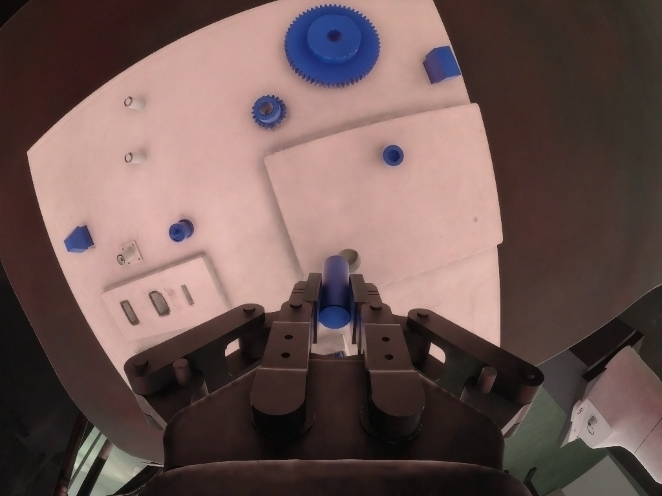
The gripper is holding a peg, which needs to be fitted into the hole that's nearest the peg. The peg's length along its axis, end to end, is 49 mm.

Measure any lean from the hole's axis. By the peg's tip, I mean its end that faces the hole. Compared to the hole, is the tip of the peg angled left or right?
Right.
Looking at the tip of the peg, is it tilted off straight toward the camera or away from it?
Toward
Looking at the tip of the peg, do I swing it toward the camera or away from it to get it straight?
Away
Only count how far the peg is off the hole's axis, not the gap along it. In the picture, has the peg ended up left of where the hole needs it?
Yes
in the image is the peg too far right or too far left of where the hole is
too far left
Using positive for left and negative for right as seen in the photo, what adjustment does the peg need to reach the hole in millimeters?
-8 mm
